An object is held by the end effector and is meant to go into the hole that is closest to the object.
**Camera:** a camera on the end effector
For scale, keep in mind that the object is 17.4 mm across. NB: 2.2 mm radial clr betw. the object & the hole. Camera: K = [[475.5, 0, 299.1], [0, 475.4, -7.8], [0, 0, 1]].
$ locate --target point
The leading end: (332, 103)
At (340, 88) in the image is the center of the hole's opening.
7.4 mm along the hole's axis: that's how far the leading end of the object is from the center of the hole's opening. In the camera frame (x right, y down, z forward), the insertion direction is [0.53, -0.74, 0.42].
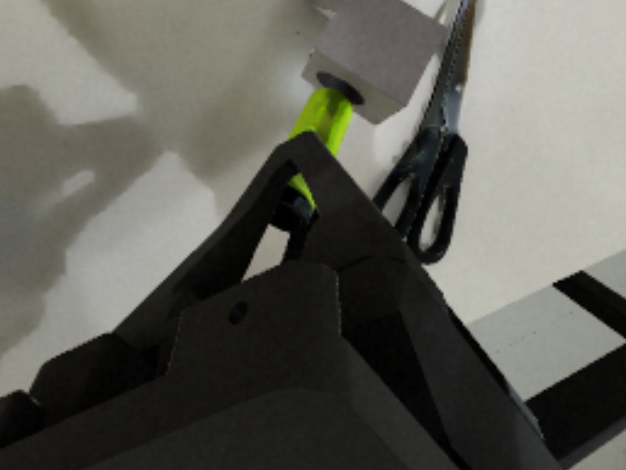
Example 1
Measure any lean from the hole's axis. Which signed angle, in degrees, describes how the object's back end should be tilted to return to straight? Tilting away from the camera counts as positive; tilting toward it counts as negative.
+25°
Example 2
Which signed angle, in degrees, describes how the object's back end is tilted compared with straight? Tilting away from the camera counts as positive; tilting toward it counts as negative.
-25°
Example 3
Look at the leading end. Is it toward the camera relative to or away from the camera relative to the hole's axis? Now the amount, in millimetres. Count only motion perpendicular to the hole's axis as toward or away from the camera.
Hard to tell from this view: somewhere between 5 mm toward and 8 mm away. A closer look or another angle would help.
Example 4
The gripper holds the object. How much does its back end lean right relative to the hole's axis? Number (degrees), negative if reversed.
+4
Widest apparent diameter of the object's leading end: 46 px
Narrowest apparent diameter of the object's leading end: 30 px
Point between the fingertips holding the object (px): (311, 161)
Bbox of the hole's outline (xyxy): [316, 71, 364, 105]
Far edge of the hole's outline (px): (335, 95)
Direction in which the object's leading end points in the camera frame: [0.38, -0.52, 0.76]
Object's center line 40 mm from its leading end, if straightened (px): (273, 200)
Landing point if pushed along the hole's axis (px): (341, 87)
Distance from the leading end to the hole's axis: 3 mm
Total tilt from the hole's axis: 25°
